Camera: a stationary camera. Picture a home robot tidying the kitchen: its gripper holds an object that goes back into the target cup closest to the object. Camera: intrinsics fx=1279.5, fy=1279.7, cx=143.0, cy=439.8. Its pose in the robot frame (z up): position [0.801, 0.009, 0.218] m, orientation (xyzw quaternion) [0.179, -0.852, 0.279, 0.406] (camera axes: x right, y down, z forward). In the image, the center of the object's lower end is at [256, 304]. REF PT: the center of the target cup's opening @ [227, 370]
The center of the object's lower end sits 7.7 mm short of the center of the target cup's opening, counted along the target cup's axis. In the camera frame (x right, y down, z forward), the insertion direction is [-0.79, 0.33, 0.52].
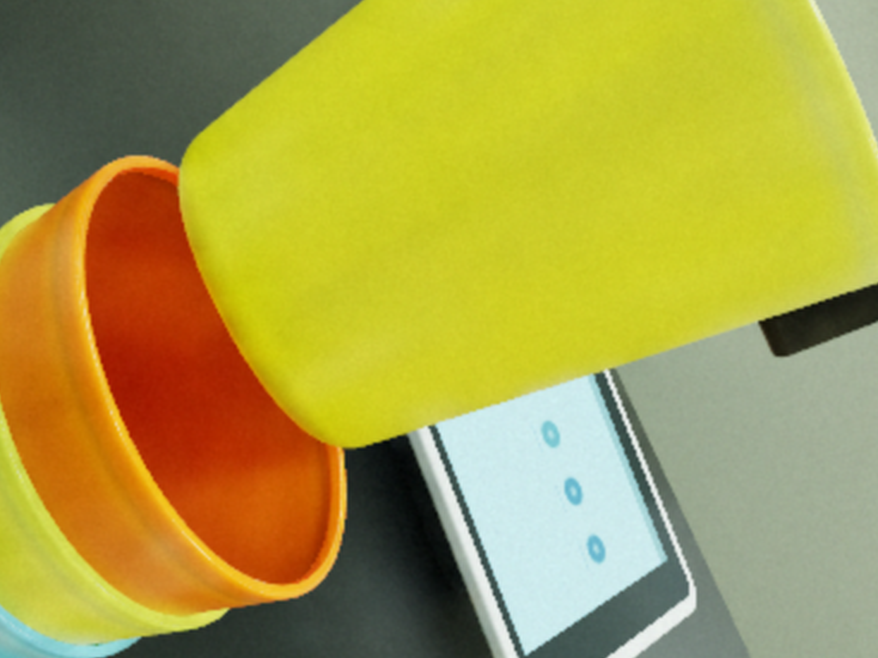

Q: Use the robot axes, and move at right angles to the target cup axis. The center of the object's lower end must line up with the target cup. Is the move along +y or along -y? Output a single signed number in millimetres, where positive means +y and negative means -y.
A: 8.6

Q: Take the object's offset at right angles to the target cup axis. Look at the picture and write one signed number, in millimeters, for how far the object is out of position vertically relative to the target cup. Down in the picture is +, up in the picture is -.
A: -8.0 mm

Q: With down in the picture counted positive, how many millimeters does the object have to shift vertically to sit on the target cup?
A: 8.0 mm

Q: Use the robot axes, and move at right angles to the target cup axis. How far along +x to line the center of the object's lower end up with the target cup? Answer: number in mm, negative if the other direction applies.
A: -3.2

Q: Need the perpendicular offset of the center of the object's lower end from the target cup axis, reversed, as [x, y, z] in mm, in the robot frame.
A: [-3.2, 8.6, 0.0]

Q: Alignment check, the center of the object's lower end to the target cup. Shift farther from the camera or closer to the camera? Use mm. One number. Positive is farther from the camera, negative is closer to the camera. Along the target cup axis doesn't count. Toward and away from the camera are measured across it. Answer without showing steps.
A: -4.4

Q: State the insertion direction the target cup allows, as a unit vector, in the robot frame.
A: [0.00, 0.00, -1.00]

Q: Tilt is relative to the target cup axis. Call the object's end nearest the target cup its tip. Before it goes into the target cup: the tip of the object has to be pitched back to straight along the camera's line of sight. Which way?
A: Away from the lens
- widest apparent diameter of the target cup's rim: 447 px
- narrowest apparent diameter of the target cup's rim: 200 px
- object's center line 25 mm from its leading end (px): [392, 231]
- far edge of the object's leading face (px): [290, 293]
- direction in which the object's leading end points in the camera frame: [-0.83, 0.42, 0.37]
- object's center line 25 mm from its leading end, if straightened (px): [391, 242]
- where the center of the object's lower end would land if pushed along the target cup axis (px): [218, 322]
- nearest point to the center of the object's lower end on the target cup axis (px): [266, 353]
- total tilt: 10°
